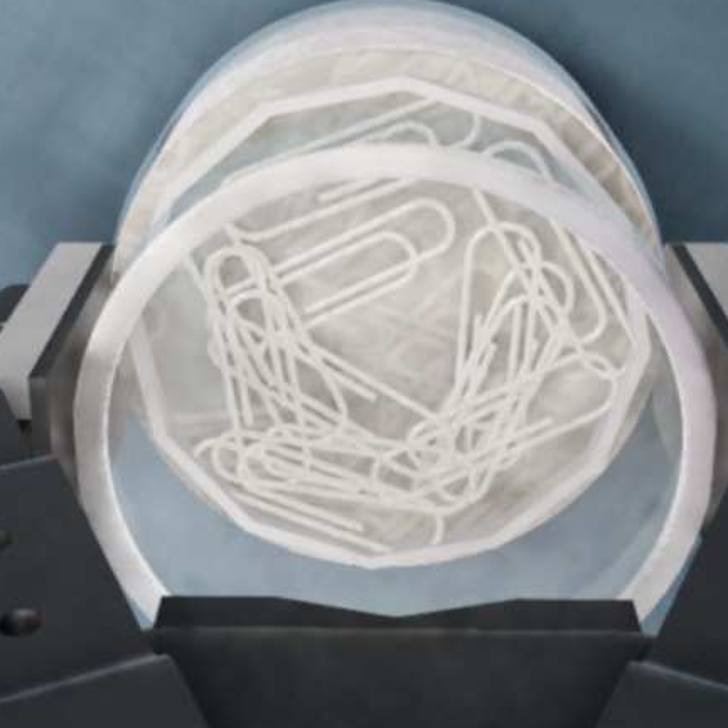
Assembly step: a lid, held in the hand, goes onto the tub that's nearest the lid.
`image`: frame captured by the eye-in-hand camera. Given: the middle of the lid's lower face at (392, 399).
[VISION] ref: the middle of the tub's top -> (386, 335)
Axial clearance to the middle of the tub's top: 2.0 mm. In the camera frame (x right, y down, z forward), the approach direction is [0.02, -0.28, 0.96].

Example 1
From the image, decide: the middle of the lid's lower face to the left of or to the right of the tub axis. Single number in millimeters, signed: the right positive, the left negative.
0.4
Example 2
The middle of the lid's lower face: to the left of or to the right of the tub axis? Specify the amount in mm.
right, 0.4 mm
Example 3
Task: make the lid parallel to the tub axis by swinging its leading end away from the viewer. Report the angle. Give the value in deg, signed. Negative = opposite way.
1.6
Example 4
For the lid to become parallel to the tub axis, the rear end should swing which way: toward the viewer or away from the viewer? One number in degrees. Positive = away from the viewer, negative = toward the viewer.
-1.6
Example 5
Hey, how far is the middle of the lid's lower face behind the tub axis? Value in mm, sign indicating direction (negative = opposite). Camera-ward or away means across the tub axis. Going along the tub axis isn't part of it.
6.2
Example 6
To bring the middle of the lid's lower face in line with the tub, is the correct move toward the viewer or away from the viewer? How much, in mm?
toward, 6.2 mm
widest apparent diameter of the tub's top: 527 px
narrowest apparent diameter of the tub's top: 483 px
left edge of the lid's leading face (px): (99, 403)
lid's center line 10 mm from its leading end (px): (392, 445)
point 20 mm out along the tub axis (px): (388, 420)
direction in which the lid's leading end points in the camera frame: [0.03, -0.31, 0.95]
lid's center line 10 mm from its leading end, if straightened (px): (393, 443)
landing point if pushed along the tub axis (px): (392, 390)
